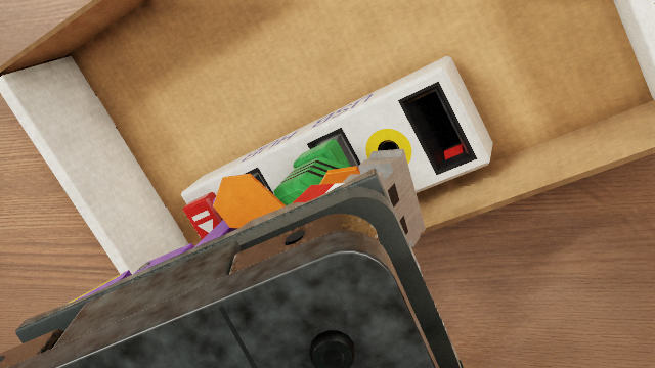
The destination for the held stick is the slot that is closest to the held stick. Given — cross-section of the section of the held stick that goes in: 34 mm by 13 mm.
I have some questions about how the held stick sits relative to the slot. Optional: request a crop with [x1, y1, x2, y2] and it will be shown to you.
[320, 40, 580, 300]
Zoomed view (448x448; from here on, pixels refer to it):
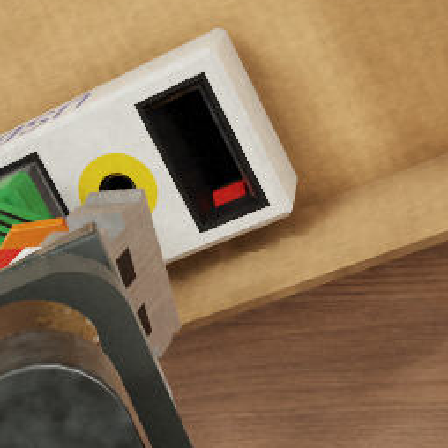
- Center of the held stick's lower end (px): (139, 256)
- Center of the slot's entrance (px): (202, 155)
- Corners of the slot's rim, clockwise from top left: (142, 107), (200, 80), (261, 202), (203, 225)
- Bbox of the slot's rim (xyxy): [142, 80, 261, 225]
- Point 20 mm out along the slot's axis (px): (192, 177)
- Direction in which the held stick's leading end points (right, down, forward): [0.47, -0.46, 0.75]
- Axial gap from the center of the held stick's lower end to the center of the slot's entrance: 78 mm
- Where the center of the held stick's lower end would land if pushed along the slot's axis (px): (190, 149)
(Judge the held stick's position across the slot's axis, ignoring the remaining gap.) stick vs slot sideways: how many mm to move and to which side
4 mm, right
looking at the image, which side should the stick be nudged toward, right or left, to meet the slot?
right
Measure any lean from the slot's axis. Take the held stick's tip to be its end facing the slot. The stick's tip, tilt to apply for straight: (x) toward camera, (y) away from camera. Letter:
y
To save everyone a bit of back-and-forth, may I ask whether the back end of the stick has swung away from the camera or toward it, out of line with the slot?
Away
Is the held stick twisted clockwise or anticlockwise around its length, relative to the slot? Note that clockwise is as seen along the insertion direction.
Clockwise
